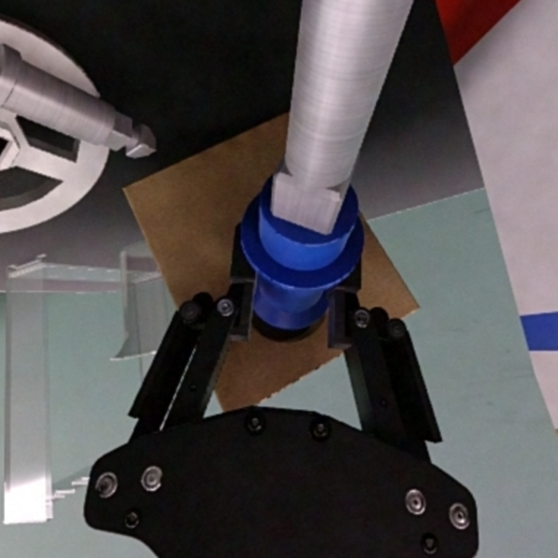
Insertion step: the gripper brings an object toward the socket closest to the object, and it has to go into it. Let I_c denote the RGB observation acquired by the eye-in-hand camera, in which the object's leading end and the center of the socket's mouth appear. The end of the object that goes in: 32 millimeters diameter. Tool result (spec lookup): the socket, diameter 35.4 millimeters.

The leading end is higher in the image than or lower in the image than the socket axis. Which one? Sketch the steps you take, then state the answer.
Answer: Leading end at [289, 286], socket at [285, 295]
Gap along the axis ≈ 8.1 mm
Pushed straight in, it lands at [288, 288]
Its miss has a component of 6.6 px up in the image
Scale that way ≈ 2.57 px/mm
Offset = 6.6 / 2.57 = 2.6 mm
Answer: higher
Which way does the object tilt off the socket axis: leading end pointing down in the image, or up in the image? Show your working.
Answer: Leading end at [289, 286]
50 mm back along its center line: [304, 221]
If it were straight, that would be at [300, 264]
The difference has a component of 44.5 px up in the image
At about 3.8 px/mm, that's 44.5 / 3.8 = 11.7 mm
Its tail end leans asin(11.7 / 50) = 14° that way, so its leading end points down in the image
Answer: down
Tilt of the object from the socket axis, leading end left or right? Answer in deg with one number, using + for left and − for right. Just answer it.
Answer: 2
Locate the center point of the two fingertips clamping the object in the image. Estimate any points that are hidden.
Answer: [296, 240]
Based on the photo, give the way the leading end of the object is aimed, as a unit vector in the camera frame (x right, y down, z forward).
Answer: [-0.05, 0.51, 0.86]
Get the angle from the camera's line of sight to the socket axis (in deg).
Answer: 6
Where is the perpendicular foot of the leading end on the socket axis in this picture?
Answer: [286, 293]
